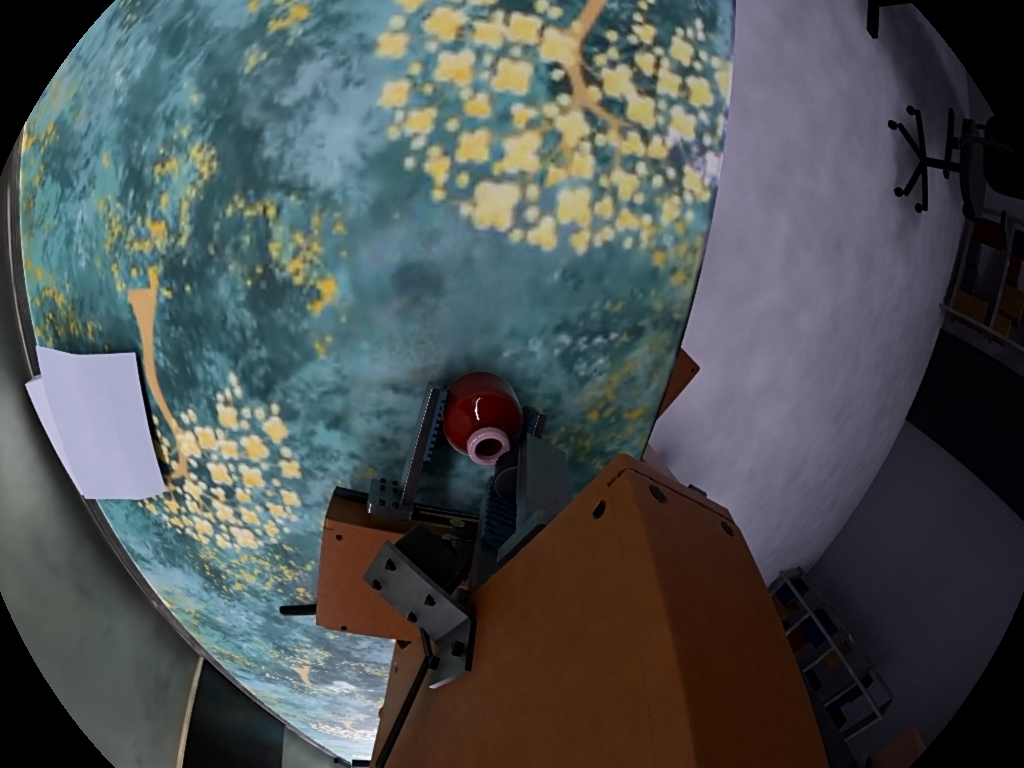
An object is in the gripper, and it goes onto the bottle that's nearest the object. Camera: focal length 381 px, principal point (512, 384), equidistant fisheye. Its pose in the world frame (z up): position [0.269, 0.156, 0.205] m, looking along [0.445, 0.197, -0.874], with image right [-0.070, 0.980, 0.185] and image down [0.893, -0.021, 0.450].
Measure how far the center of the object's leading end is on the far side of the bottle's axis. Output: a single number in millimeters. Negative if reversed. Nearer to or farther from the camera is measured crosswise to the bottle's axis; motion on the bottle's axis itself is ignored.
11
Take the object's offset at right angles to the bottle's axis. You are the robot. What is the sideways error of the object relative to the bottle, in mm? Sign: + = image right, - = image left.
+12 mm
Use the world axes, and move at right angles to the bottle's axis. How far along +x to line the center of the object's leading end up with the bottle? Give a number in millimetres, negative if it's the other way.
-7
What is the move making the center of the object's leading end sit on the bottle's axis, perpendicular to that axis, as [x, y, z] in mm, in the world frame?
[-7.2, -14.9, 0.0]
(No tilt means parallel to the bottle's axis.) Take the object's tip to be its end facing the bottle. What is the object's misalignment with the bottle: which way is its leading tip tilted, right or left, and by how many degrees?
Right, 15 degrees
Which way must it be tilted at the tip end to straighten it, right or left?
left
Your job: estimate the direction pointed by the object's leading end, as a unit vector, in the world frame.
[-0.01, 0.27, -0.96]
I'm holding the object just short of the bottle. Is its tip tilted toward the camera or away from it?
Away from the camera.
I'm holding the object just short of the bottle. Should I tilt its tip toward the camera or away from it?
Toward the camera.
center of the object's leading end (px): (519, 468)
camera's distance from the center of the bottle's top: 19.7 cm
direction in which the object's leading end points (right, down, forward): [0.08, -0.45, 0.89]
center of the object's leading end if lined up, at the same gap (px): (491, 459)
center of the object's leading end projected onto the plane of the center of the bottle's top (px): (516, 460)
